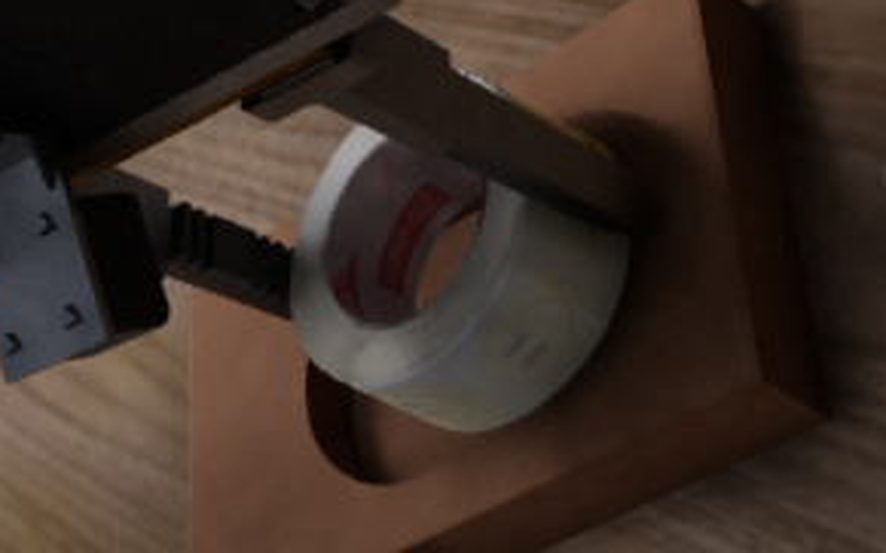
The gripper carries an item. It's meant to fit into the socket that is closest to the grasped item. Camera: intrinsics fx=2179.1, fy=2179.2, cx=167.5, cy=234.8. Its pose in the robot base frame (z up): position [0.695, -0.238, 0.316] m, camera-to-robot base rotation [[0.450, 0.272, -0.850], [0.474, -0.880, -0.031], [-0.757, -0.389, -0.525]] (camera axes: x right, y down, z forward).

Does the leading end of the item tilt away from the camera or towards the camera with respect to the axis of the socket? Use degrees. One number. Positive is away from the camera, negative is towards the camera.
+1
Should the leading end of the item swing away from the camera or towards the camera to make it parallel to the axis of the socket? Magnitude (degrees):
Towards, 1°
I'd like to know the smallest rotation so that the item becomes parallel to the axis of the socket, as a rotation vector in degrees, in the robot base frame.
[0, -1, 0]
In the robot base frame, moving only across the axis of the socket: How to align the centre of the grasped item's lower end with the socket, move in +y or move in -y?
-y
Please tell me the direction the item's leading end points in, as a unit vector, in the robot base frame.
[-0.02, 0.01, -1.00]
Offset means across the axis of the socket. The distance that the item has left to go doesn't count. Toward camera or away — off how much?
19.8 mm toward the camera.
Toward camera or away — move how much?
19.8 mm away from the camera.
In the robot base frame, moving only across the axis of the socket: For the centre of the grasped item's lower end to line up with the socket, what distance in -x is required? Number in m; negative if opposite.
+0.0199
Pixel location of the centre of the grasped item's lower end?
x=506, y=278
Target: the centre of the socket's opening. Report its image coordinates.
x=420, y=326
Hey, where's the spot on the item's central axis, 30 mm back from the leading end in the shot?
x=405, y=222
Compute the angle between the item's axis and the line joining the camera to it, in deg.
49°
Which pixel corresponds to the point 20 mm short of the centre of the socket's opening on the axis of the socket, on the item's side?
x=353, y=291
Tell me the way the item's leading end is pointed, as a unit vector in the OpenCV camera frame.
[0.75, 0.38, 0.54]
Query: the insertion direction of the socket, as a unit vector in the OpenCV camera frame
[0.76, 0.39, 0.53]
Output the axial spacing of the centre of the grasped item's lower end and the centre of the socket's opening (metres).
0.0022 m
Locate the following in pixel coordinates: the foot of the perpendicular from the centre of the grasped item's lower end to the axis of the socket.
x=412, y=323
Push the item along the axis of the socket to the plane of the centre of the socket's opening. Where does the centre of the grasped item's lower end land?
x=513, y=282
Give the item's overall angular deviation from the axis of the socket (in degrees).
1°
